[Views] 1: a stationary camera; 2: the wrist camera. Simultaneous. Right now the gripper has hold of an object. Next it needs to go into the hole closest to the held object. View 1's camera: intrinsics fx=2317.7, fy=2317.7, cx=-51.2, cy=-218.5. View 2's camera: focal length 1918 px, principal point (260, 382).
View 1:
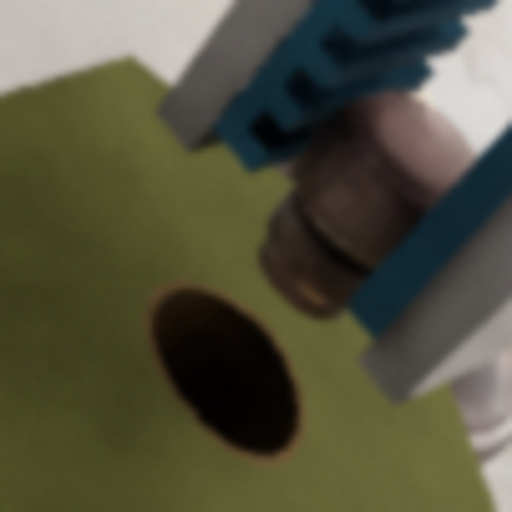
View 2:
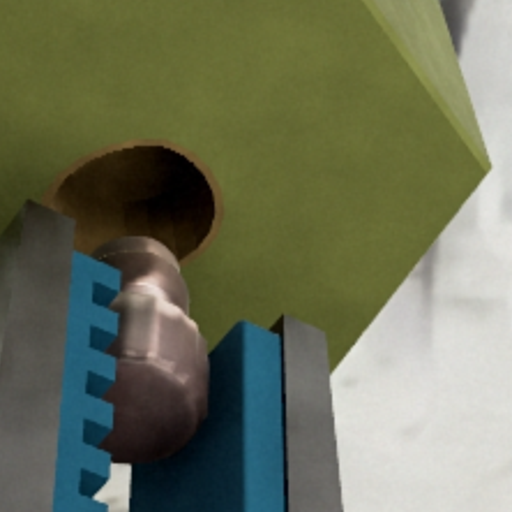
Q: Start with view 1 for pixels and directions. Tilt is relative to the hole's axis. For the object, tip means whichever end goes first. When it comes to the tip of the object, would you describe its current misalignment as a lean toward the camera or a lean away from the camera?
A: Away
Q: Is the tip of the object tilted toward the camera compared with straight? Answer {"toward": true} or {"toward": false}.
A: {"toward": false}
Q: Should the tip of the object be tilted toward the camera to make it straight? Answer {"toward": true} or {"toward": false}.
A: {"toward": true}
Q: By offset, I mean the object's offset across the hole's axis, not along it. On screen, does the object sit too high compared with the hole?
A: Yes
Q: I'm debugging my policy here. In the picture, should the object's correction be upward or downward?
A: Downward
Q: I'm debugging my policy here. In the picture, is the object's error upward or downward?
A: Upward
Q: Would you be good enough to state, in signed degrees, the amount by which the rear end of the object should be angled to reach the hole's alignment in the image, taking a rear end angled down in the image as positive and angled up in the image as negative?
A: +6°
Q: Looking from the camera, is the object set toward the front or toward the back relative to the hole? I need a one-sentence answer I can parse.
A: It is set toward the back.
